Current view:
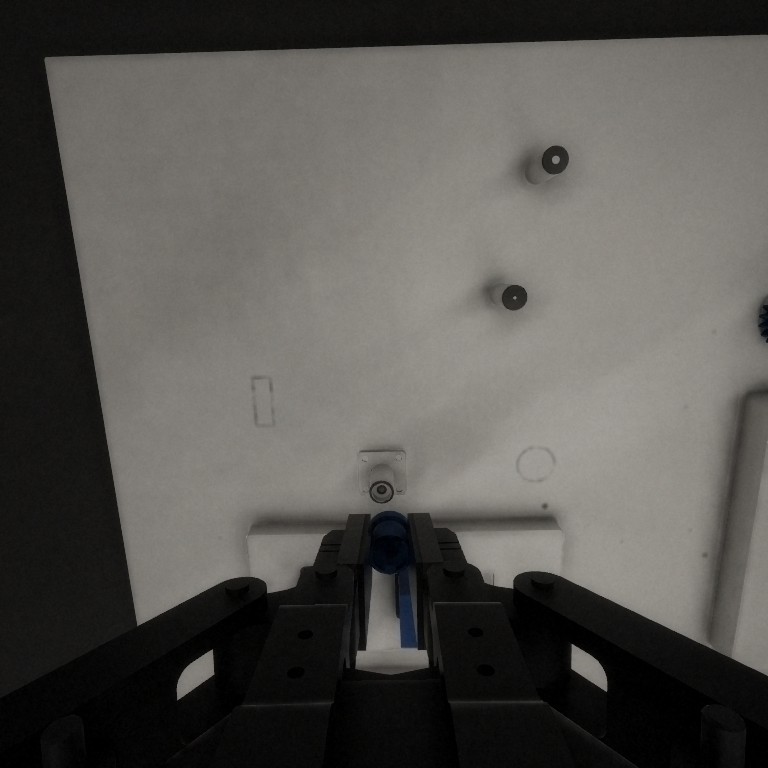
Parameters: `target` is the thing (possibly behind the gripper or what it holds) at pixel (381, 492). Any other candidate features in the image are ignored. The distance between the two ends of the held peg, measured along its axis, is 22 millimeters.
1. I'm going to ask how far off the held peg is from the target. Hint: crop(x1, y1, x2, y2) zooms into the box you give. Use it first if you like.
crop(300, 430, 460, 590)
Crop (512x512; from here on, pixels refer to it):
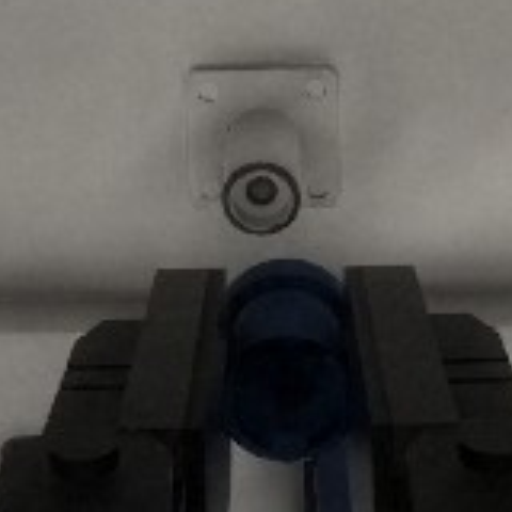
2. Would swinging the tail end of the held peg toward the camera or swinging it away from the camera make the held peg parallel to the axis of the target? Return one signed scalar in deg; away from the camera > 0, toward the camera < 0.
1
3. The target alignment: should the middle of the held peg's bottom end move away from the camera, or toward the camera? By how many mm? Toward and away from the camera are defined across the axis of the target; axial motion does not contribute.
toward, 9.7 mm
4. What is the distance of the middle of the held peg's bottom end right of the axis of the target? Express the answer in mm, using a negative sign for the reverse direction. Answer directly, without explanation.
2.7
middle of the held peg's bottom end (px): [285, 319]
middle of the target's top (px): [261, 200]
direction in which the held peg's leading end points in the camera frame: [0.00, -0.22, 0.98]
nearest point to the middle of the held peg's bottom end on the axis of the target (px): [260, 232]
